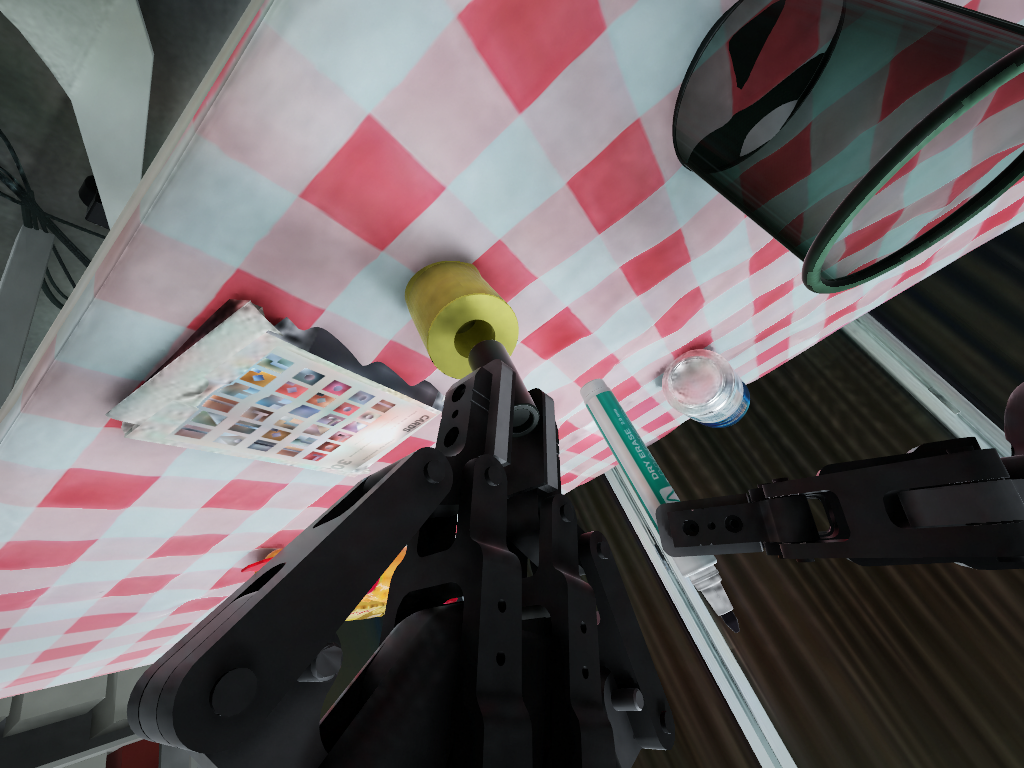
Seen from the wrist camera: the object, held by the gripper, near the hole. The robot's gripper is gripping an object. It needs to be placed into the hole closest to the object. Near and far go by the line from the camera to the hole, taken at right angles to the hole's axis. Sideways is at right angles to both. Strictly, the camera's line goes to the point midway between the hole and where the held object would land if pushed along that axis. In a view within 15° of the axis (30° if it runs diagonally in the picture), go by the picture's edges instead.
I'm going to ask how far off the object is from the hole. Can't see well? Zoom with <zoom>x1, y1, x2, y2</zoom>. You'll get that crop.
<zoom>410, 250, 590, 430</zoom>
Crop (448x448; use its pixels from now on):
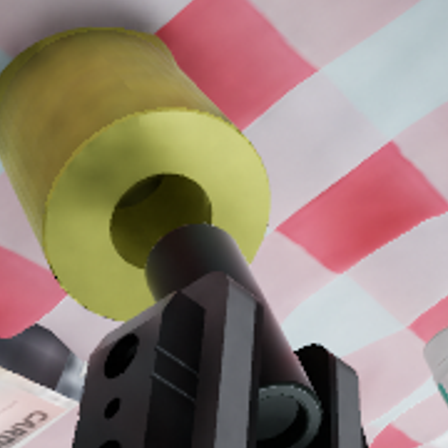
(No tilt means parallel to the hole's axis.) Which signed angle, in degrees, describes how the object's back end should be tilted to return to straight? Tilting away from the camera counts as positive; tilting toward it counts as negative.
+3°
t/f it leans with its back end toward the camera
true
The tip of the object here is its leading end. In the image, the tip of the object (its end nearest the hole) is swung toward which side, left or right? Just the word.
right
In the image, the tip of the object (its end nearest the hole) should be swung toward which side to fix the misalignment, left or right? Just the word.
left
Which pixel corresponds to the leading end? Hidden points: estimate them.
[193, 266]
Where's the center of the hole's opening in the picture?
[162, 222]
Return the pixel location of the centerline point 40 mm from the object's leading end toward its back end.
[265, 410]
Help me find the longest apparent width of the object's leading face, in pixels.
99 px
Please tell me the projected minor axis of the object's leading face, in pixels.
84 px
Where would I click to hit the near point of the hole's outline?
[134, 183]
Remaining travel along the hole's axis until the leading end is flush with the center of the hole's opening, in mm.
17.2 mm
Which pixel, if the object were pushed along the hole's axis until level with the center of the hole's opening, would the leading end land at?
[161, 220]
